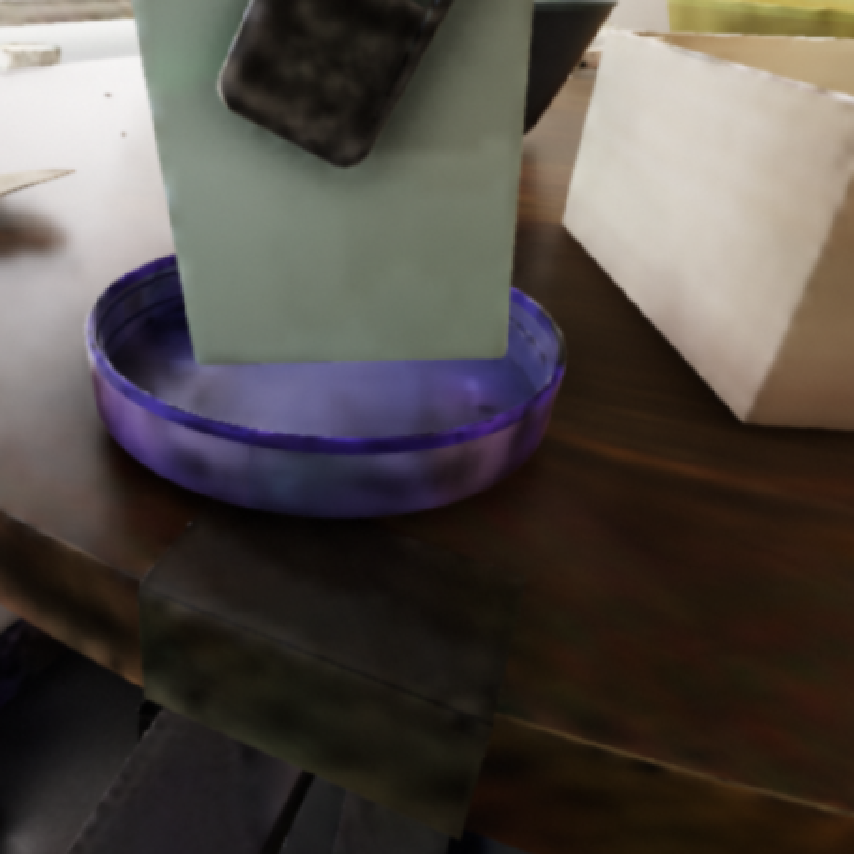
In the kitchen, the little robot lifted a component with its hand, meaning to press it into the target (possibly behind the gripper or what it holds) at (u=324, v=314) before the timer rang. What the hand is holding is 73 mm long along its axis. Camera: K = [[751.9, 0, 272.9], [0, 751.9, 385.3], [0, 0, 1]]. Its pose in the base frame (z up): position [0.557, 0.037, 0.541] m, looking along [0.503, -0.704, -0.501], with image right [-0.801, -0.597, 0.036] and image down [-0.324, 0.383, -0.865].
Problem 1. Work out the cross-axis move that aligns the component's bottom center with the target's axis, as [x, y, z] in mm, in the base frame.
[9.4, -4.7, 0.0]
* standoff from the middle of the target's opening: 7.3 mm

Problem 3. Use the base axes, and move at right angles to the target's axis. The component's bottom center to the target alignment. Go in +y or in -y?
-y

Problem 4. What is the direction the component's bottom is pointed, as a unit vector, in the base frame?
[-0.10, -0.08, -0.99]

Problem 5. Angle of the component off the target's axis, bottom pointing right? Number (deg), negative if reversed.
7

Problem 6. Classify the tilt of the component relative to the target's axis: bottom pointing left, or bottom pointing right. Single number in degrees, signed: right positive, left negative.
7

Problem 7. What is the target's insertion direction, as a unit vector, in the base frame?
[0.00, 0.00, -1.00]

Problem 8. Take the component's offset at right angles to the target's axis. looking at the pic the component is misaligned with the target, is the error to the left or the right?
to the right

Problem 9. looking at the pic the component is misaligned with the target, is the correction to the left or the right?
to the left

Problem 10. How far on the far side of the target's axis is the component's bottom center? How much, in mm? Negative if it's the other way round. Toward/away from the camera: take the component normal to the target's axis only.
-8.9
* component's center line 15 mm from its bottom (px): (351, 223)
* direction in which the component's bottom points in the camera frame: [0.09, 0.86, 0.50]
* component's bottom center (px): (355, 300)

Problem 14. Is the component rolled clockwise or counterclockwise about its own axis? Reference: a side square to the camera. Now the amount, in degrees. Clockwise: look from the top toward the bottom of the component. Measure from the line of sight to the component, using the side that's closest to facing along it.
clockwise, 4°
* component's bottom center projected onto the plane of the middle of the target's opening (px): (351, 335)
